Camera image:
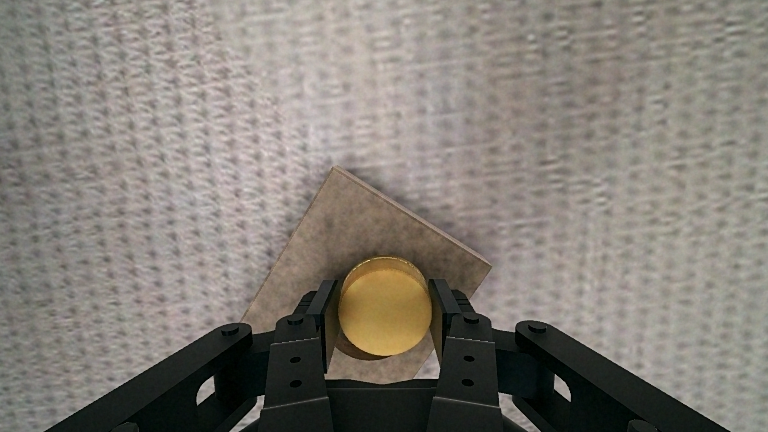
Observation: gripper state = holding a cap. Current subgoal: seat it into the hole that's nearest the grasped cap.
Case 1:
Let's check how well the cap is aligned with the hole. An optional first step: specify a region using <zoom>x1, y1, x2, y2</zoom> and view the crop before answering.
<zoom>290, 160, 520, 390</zoom>
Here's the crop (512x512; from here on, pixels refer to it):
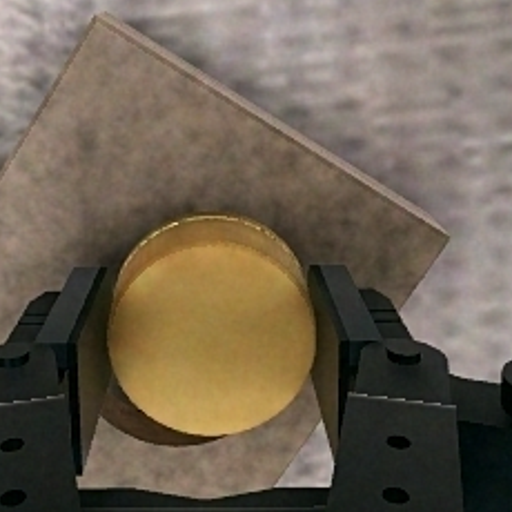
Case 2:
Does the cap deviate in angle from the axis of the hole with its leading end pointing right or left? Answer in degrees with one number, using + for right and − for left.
0
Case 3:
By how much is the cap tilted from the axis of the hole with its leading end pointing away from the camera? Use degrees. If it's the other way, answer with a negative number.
-1
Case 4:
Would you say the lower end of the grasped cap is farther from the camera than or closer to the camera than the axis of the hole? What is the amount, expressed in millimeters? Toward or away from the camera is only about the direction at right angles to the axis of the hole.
closer, 11.6 mm
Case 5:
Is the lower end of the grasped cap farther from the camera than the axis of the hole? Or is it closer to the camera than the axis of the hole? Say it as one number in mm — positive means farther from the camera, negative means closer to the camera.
-11.6
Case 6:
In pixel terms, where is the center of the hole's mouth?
(177, 348)
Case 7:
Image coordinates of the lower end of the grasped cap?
(211, 303)
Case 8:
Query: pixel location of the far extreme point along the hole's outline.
(174, 446)
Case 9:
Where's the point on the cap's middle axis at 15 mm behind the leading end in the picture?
(212, 336)
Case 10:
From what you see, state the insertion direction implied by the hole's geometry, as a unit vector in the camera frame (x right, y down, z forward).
[0.00, -0.18, 0.98]
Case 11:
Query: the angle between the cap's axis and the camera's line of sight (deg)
24 deg
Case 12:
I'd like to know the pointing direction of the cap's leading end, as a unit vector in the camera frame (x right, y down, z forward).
[-0.01, -0.19, 0.98]
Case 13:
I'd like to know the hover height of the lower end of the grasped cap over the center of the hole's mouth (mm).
2.8 mm
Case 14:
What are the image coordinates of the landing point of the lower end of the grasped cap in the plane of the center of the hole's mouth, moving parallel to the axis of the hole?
(210, 298)
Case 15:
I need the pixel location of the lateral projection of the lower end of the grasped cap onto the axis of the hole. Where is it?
(177, 354)
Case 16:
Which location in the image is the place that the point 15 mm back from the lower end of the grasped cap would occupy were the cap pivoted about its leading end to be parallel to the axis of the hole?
(211, 335)
